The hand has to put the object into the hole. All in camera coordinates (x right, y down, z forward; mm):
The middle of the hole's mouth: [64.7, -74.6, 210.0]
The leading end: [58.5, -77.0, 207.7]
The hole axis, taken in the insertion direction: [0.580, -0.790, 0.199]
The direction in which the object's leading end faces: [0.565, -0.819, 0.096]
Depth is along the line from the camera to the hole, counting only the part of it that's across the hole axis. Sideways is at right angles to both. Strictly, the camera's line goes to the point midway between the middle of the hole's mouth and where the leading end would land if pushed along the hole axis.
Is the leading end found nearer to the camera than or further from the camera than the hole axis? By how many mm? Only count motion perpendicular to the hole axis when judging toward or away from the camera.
Nearer, 2.1 mm

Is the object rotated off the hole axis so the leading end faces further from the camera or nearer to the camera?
Nearer

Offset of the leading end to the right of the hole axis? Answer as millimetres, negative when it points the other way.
-6.4
